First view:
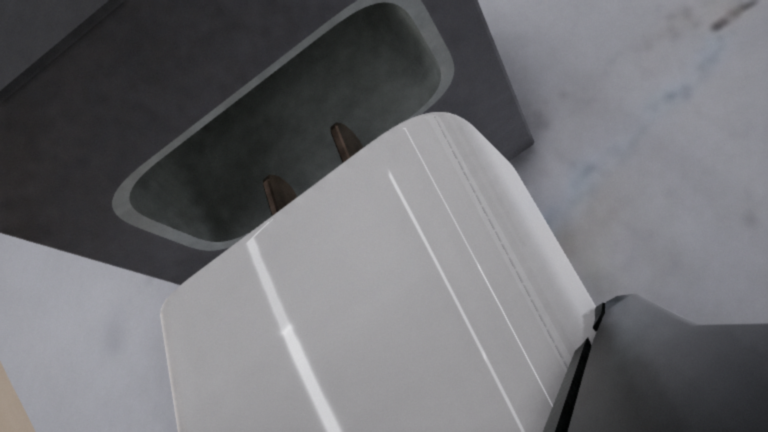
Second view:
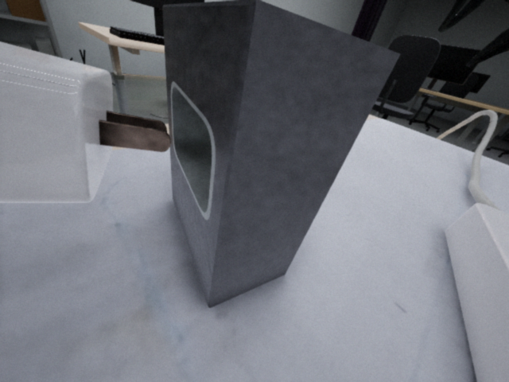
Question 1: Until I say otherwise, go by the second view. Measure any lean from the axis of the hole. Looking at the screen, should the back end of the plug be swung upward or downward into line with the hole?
downward
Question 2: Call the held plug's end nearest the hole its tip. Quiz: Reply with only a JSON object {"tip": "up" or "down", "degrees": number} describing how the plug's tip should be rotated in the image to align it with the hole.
{"tip": "up", "degrees": 10}
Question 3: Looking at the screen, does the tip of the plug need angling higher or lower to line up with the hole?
Higher
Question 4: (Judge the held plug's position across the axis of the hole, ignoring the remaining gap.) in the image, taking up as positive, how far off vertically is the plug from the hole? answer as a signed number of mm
+2.7 mm
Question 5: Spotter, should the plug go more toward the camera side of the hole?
No
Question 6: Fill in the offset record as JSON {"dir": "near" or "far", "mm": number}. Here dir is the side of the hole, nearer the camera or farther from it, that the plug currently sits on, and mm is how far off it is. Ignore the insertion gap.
{"dir": "near", "mm": 2.9}
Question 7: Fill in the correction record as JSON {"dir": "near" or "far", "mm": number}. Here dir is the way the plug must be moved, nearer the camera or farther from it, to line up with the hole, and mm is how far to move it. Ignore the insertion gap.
{"dir": "far", "mm": 2.9}
